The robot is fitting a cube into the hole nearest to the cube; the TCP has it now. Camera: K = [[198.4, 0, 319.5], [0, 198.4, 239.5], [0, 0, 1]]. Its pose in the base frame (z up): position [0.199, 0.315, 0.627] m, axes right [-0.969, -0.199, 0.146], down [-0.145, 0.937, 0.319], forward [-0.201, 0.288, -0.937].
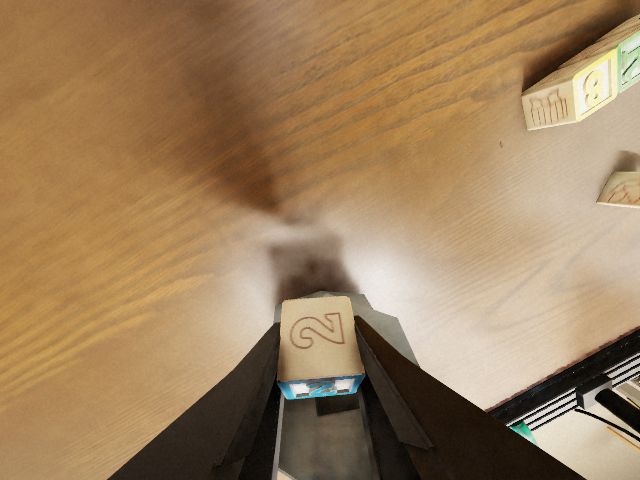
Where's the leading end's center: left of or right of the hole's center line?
left
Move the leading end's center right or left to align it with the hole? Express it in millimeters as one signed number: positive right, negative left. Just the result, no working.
12.6
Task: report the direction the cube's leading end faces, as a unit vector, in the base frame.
[-0.25, 0.88, -0.40]
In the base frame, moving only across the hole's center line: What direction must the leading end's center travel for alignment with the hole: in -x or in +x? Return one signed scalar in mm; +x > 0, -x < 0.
-12.0
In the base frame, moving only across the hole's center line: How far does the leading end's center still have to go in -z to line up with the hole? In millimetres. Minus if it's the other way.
-3.7
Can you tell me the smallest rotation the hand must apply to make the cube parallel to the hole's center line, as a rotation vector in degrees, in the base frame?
[0, 0, -1]
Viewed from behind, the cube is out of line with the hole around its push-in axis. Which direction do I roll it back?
Counterclockwise
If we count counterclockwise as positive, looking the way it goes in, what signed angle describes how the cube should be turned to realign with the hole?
4°
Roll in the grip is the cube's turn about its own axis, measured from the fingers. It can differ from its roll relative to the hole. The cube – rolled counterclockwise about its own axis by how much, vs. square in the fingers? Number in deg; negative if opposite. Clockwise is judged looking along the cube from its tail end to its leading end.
0
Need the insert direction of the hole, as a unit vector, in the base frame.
[-0.23, 0.89, -0.39]
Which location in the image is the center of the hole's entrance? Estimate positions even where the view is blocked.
(342, 372)
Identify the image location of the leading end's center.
(319, 358)
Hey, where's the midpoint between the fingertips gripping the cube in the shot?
(317, 329)
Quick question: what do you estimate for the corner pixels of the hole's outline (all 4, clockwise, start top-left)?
(309, 345), (362, 337), (382, 404), (317, 416)
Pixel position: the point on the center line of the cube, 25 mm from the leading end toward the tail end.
(318, 337)
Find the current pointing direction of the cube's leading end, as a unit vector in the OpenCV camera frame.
[0.00, 0.74, 0.68]
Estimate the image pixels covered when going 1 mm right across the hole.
2.0
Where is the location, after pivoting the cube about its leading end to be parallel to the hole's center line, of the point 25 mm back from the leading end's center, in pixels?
(319, 336)
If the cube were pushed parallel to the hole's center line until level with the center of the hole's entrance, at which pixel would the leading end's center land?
(318, 367)
